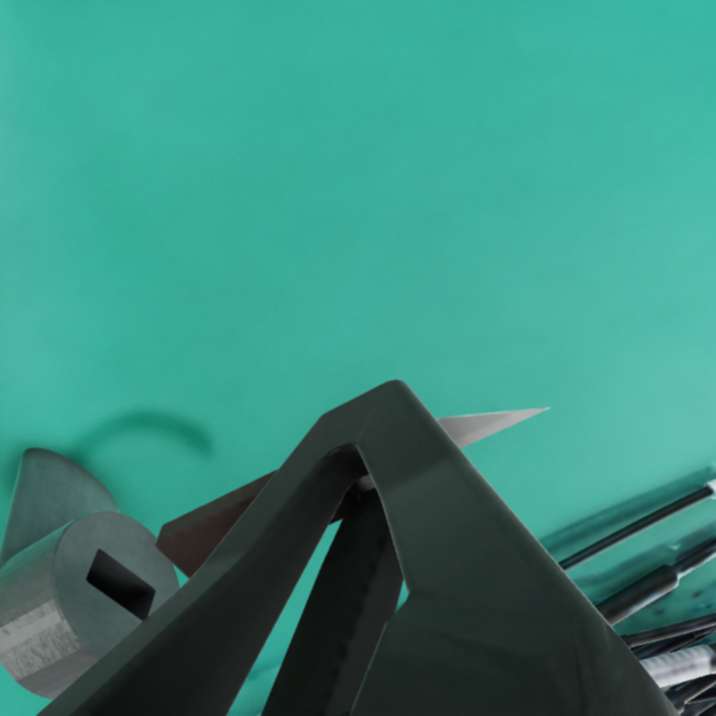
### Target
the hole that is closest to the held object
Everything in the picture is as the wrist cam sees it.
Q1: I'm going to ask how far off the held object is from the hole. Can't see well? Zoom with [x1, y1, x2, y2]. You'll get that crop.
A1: [40, 440, 280, 680]
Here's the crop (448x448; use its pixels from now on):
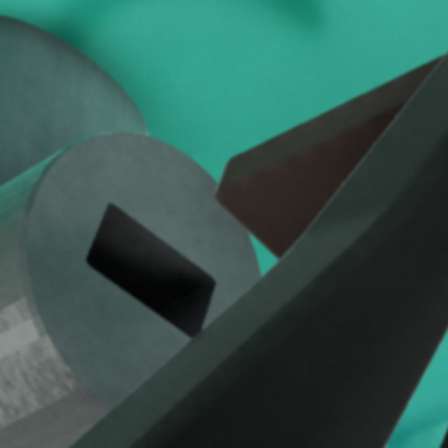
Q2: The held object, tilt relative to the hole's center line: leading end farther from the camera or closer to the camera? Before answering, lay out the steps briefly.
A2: Leading end at [251, 218]
10 mm back along its center line: [341, 176]
If it were straight, that would be at [335, 173]
The difference has a component of 3.7 px farther from the camera
At about 7.57 px/mm, that's 3.7 / 7.57 = 0.5 mm
Its back end leans asin(0.5 / 10) = 3° that way, so its leading end points closer to the camera
=> Closer
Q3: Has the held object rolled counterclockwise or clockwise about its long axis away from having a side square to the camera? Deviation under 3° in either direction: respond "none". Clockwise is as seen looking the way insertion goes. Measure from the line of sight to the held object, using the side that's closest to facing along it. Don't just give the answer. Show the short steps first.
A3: Across its leading end, its midline runs from [210, 181] to [290, 255]
Square to the camera, that would run from [227, 162] to [275, 275]
So it's rolled about 35° counterclockwise
=> Counterclockwise
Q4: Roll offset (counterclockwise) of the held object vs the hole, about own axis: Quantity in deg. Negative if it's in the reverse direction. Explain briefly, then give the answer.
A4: Across its leading end, its midline runs from [210, 181] to [290, 255]
Matched to the hole, that would run from [210, 183] to [291, 252]
So it's rolled about 3° clockwise
=> -3
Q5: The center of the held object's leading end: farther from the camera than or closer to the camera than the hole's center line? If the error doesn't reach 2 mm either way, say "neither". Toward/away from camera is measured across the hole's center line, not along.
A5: neither
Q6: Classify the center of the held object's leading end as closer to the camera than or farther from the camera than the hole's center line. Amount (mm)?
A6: 0.3 mm closer
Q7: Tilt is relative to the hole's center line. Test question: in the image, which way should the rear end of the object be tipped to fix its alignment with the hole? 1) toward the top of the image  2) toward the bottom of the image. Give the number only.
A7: 1
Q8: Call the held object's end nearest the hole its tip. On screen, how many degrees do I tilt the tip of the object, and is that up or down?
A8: 2°, down
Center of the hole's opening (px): [153, 271]
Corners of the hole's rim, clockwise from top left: [109, 200], [216, 280], [197, 342], [84, 262]
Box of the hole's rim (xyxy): [84, 200, 216, 342]
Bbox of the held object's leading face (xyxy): [204, 164, 295, 272]
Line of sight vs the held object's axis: 52°
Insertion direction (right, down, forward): [-0.79, 0.47, 0.40]
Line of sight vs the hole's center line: 45°
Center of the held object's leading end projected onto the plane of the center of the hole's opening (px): [150, 271]
